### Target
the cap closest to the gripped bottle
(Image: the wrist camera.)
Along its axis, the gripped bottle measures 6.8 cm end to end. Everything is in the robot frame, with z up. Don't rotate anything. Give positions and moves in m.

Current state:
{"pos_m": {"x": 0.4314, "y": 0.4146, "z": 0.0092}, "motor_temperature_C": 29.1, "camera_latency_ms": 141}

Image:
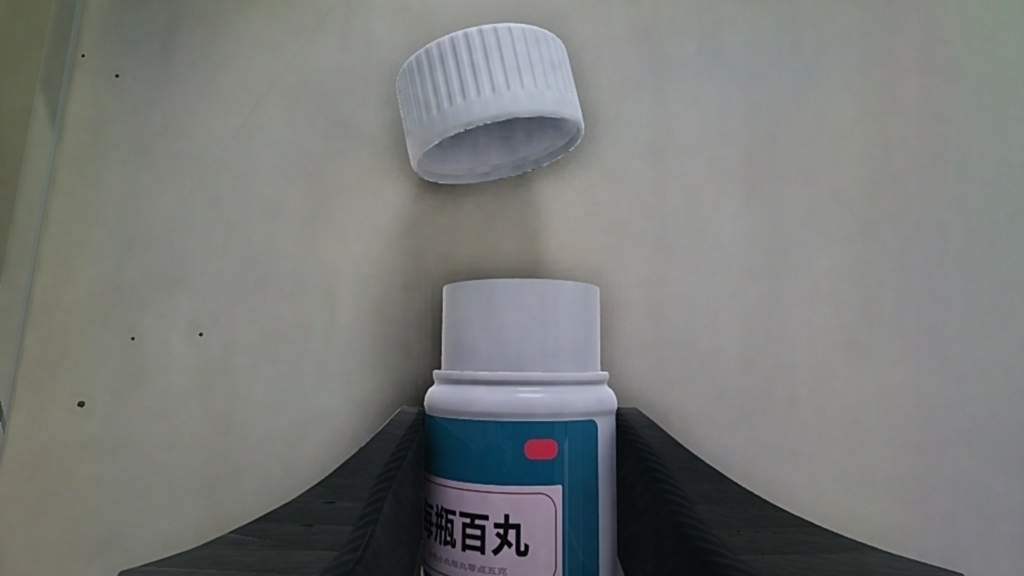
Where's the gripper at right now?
{"x": 0.4314, "y": 0.4146, "z": 0.0092}
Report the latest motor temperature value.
29.1 C
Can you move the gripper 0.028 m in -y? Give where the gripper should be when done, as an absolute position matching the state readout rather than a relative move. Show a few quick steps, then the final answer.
Now at {"x": 0.4314, "y": 0.4146, "z": 0.0092}
Move by {"x": 0.0000, "y": -0.0280, "z": 0.0000}
x: 0.4314 + 0.0000 = 0.4314
y: 0.4146 - 0.0280 = 0.3866
z: 0.0092 + 0.0000 = 0.0092
Answer: {"x": 0.4314, "y": 0.3866, "z": 0.0092}
